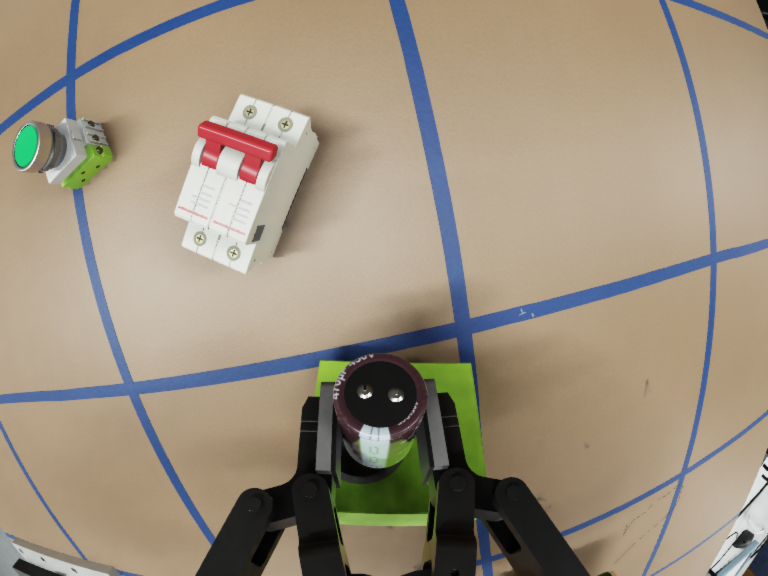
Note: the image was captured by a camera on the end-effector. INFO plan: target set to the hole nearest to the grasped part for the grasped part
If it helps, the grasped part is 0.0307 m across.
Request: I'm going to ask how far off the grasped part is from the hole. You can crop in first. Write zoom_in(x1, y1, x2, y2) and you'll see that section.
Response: zoom_in(290, 300, 490, 500)
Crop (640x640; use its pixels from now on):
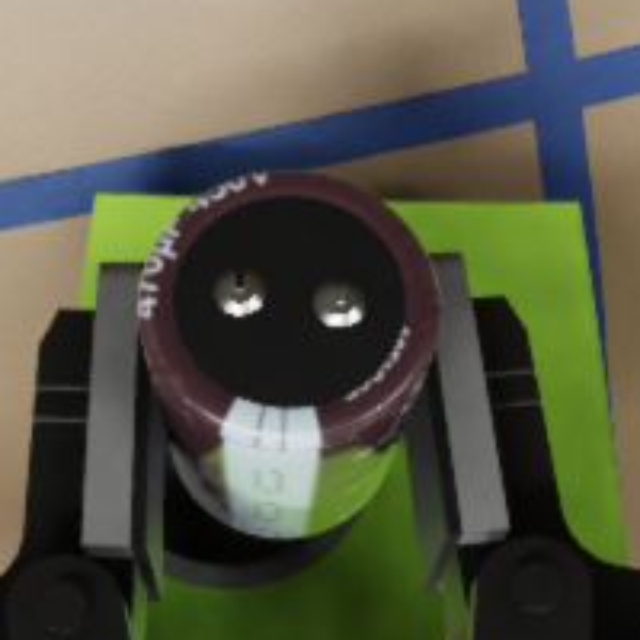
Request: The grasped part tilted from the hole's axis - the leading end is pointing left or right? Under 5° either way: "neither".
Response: neither
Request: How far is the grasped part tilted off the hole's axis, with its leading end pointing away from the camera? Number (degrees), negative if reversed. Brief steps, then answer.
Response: If it were straight, the grasped part would be seen about 23° from end-on
It's seen about 16° from end-on
Its back end leans 23 - 16 = 7° toward the camera, so its leading end points away from the camera
Final answer: 7
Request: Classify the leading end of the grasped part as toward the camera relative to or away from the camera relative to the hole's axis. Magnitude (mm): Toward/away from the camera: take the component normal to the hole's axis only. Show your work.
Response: Leading end at (281, 434), hole at (228, 452)
Gap along the axis ≈ 11.9 mm
Pushed straight in, it lands at (281, 464)
Its miss has a component of 13.8 px toward the camera
Scale that way ≈ 6.15 px/mm
Offset = 13.8 / 6.15 = 2.2 mm
Final answer: Toward, 2.2 mm
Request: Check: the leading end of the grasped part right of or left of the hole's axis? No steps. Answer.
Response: Right
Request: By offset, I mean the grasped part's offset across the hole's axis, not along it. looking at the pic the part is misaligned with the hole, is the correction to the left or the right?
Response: to the left
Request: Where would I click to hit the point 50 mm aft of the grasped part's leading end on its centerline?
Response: (289, 299)
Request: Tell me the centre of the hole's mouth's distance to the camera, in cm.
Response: 17.8 cm
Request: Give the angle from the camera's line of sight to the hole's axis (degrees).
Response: 22°
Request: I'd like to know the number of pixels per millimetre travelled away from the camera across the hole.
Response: 6.1
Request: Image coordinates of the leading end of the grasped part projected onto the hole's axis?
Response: (226, 421)
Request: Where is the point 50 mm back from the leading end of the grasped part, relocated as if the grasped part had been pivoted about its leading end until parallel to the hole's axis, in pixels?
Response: (284, 248)
